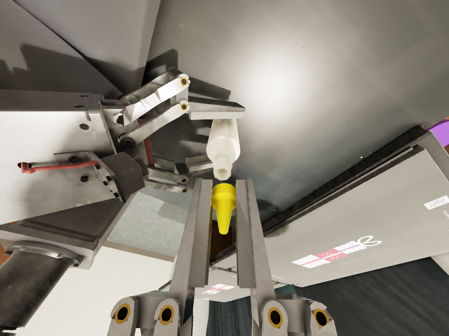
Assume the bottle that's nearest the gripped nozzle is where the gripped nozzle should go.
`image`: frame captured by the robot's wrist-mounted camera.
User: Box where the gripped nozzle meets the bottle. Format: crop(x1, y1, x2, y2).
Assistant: crop(190, 150, 290, 250)
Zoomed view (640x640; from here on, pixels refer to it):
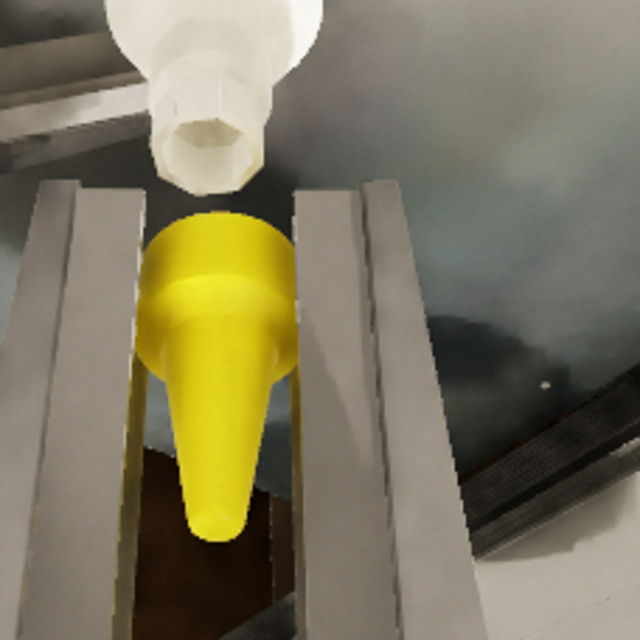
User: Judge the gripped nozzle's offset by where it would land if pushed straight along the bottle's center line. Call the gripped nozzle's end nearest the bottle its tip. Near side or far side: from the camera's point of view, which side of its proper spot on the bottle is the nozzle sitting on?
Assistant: Far side
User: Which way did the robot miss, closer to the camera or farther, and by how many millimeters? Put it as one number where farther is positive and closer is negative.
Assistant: +5.0 mm
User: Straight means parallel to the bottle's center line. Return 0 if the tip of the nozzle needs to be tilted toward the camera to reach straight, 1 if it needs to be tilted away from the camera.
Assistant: 0
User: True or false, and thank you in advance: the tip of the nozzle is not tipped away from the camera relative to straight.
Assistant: False
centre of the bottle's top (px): (207, 154)
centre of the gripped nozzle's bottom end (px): (220, 270)
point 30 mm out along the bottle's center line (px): (199, 336)
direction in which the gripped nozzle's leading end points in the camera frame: [0.01, -0.56, 0.83]
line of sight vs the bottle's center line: 41 degrees
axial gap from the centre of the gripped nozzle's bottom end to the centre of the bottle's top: 16.1 mm
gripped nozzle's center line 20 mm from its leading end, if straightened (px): (217, 413)
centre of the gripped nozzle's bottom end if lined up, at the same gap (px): (203, 242)
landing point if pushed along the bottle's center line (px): (222, 181)
